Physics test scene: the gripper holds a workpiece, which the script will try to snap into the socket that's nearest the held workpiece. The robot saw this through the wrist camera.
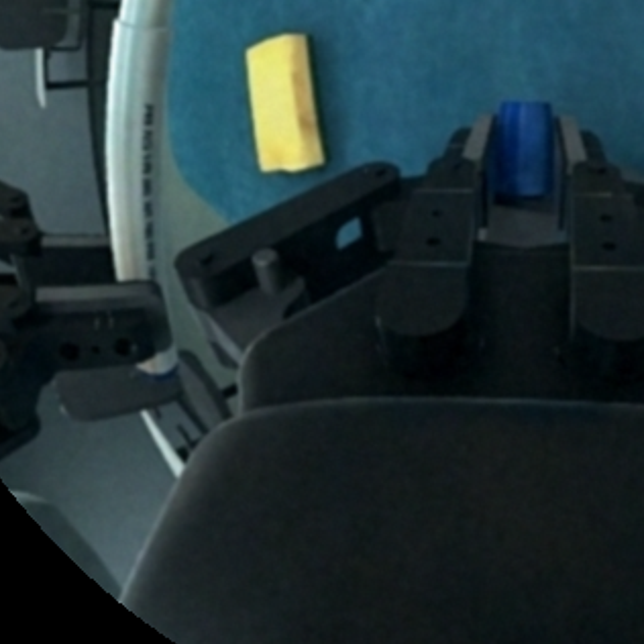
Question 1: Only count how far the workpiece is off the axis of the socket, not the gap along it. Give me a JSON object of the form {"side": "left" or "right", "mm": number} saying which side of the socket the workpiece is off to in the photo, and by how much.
{"side": "right", "mm": 1.3}
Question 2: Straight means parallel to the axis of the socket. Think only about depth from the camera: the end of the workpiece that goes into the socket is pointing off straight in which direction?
Toward the camera
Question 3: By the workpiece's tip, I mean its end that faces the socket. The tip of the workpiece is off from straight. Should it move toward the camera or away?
away
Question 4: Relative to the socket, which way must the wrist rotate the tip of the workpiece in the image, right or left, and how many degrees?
Left, 13 degrees
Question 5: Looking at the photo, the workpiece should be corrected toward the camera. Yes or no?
No
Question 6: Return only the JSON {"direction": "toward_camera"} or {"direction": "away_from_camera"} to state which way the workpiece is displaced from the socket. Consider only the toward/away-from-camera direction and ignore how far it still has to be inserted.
{"direction": "toward_camera"}
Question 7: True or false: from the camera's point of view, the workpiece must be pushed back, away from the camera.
True
